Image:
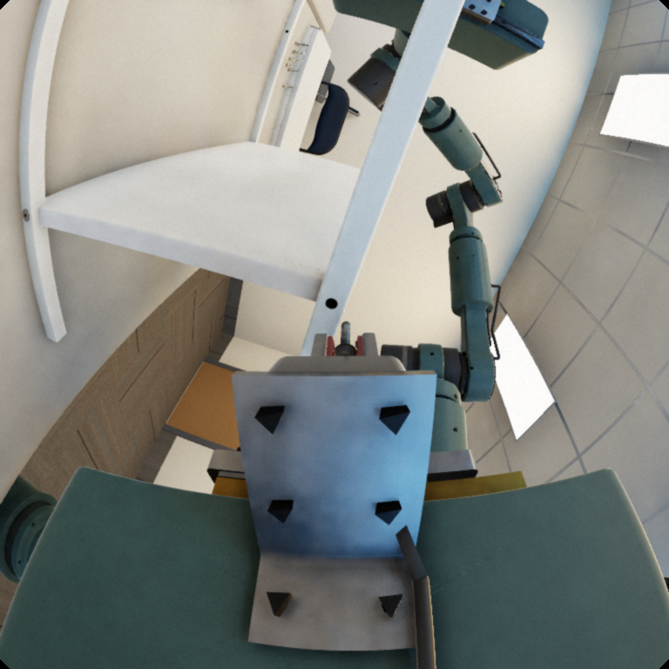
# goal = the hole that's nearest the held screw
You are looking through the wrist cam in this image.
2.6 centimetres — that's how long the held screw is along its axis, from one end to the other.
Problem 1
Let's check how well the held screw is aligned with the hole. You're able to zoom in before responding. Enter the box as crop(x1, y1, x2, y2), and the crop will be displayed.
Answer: crop(290, 280, 390, 380)
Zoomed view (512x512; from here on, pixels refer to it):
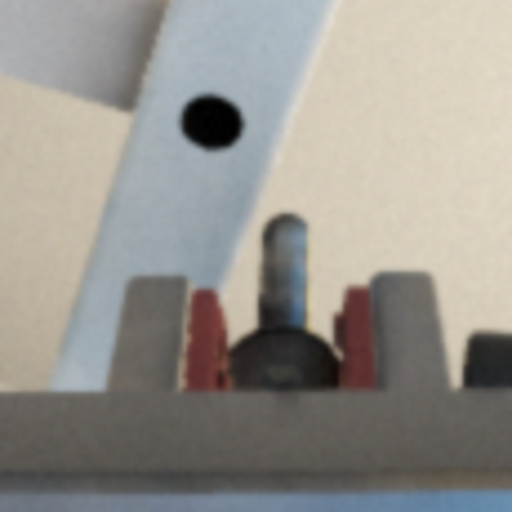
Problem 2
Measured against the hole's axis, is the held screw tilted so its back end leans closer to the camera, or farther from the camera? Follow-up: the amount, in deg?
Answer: closer, 5°
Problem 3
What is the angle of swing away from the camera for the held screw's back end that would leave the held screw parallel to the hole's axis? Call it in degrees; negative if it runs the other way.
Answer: 5
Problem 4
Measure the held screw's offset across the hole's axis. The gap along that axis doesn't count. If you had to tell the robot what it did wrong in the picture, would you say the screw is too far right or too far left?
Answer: I'd say it's too far right.
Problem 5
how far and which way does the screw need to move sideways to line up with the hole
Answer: 9.3 mm left
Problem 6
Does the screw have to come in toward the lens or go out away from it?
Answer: in
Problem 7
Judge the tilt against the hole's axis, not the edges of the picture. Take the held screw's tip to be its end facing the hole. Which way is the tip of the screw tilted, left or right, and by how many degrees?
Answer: Left, 3 degrees
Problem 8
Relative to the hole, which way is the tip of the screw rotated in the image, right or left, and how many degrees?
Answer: Left, 3 degrees
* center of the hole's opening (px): (211, 122)
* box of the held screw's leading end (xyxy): [262, 210, 310, 252]
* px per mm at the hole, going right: 10.0
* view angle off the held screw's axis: 29°
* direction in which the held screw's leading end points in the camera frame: [0.05, -0.51, 0.86]
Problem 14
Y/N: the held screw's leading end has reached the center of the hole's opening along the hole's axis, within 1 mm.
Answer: no
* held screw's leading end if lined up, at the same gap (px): (202, 159)
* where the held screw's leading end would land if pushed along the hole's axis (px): (292, 193)
